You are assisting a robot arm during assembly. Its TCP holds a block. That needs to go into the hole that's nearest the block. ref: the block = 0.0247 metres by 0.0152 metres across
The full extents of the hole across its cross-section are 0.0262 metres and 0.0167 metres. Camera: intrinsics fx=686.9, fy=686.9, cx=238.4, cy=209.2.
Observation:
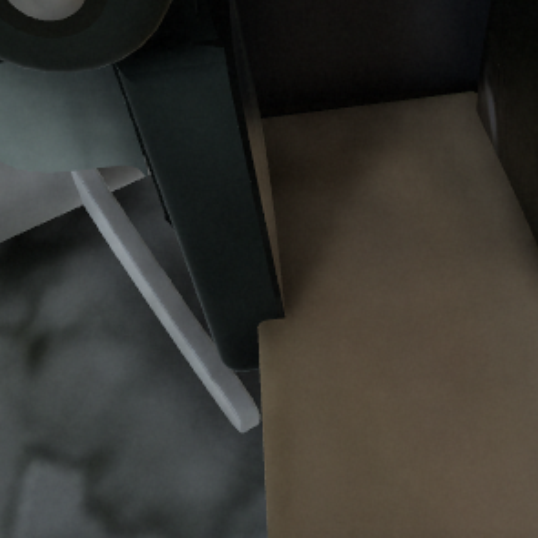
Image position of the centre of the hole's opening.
[363, 157]

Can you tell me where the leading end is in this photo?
[362, 152]

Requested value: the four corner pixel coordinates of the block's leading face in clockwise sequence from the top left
[247, 116], [478, 86], [465, 185], [264, 208]

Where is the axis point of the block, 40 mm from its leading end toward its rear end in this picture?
[436, 513]

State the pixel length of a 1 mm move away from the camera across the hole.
5.8

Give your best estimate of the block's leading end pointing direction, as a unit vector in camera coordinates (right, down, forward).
[-0.02, -0.74, 0.67]

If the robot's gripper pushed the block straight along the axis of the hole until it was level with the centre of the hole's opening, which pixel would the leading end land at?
[358, 135]

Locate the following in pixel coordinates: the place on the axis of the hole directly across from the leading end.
[367, 174]

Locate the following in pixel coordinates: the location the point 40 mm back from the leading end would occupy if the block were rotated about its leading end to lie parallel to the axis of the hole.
[436, 513]

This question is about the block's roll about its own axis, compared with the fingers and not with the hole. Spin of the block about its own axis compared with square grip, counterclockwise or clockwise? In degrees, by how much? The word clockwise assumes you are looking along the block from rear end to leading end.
0°

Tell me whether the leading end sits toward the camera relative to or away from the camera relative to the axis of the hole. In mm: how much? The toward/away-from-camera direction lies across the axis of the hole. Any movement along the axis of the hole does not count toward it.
toward, 4 mm

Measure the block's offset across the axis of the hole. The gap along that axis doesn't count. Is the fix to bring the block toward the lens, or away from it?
Away from the lens, 4 mm.

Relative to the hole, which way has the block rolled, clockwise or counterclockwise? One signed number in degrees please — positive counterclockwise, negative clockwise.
1

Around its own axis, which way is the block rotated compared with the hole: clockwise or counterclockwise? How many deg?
counterclockwise, 1°

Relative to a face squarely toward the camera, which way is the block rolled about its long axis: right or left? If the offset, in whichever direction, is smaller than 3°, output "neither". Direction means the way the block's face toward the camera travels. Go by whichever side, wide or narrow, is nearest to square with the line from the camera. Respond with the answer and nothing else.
right
